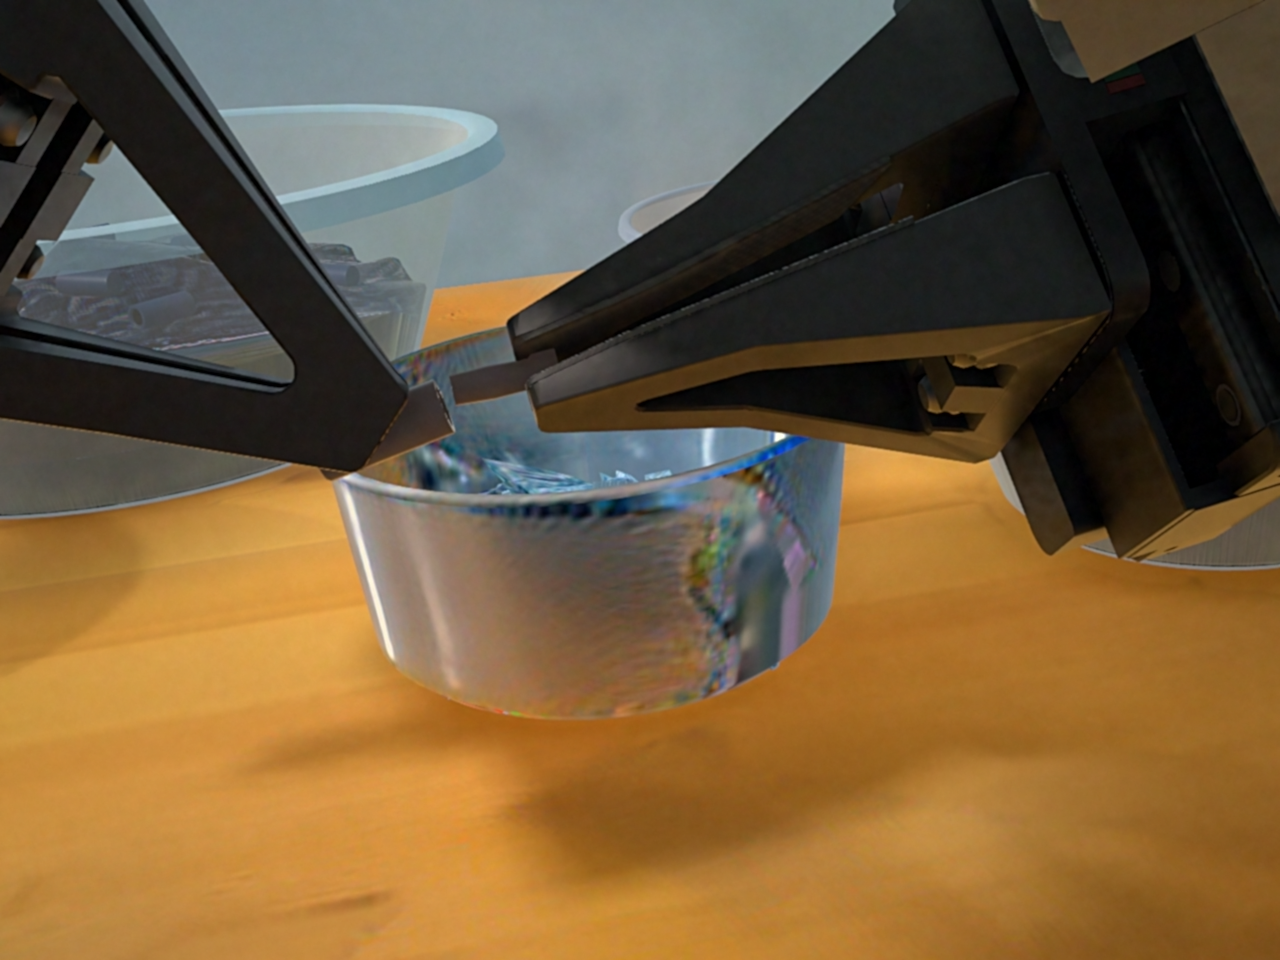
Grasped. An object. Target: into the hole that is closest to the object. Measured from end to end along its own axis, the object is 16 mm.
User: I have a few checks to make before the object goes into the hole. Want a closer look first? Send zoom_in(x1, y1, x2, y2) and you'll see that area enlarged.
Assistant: zoom_in(400, 310, 560, 470)
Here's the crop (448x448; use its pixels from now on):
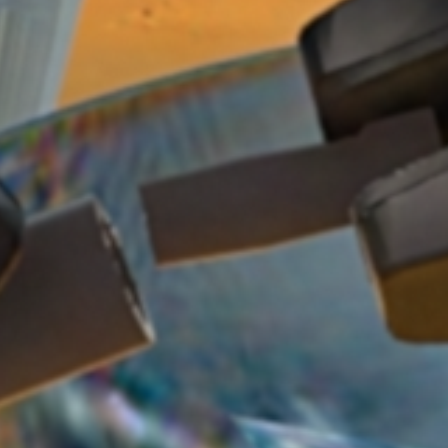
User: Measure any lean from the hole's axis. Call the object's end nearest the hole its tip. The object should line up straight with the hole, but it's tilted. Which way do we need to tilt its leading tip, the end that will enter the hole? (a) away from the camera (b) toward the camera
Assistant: a
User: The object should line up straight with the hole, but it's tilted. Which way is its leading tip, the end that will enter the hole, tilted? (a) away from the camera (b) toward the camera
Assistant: b
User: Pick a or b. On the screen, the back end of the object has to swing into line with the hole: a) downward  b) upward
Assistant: b
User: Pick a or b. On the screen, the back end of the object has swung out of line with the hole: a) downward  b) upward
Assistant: a
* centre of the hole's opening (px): [122, 269]
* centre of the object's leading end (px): [146, 226]
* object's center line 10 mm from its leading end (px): [330, 186]
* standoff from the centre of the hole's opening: 2 mm
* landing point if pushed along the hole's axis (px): [111, 239]
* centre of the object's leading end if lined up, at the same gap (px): [156, 256]
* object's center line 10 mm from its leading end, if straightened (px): [322, 159]
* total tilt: 10.0°
